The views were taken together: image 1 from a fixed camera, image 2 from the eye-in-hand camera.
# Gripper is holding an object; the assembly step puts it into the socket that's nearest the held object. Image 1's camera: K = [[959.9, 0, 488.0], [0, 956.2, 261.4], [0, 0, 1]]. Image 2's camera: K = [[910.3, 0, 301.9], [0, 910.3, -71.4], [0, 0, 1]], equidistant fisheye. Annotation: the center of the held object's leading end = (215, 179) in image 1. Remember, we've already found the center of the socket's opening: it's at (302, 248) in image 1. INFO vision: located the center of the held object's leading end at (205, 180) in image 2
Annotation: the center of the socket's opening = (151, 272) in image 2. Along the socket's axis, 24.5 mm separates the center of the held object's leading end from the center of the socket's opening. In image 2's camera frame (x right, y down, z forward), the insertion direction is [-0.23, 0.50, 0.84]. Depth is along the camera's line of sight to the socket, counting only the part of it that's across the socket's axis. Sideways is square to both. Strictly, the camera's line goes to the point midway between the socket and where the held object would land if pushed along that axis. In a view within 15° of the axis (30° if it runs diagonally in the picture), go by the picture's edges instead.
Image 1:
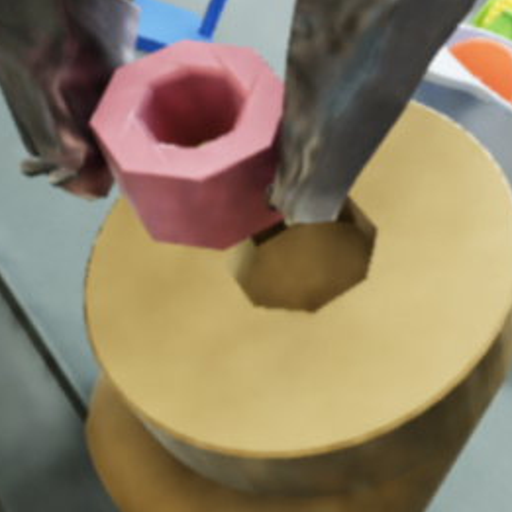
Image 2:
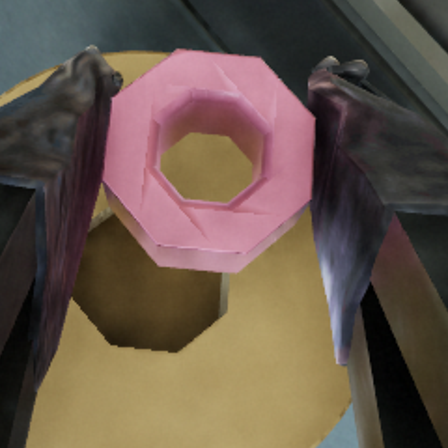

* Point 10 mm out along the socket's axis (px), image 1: (285, 207)
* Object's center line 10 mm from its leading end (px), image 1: (196, 124)
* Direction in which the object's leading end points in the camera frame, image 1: [-0.03, 0.55, 0.83]
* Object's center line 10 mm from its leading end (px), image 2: (209, 156)
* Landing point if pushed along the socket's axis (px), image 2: (181, 225)
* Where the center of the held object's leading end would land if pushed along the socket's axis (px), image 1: (267, 286)

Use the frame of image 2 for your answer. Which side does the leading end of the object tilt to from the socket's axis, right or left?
Right

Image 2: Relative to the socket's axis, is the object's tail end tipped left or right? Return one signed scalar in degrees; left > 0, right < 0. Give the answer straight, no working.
5

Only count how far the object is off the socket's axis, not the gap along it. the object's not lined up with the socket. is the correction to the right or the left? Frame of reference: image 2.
to the left

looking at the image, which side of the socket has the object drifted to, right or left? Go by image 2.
right

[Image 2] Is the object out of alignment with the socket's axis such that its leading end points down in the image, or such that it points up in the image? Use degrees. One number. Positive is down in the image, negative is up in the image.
-1

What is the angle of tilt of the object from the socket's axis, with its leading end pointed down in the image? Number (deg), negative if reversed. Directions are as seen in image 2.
-1

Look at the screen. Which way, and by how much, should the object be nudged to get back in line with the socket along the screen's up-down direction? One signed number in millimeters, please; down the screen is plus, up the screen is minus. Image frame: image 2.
+6.7 mm

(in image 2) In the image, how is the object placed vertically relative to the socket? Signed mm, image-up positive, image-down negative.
+6.7 mm

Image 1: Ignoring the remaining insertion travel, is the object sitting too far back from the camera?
No.
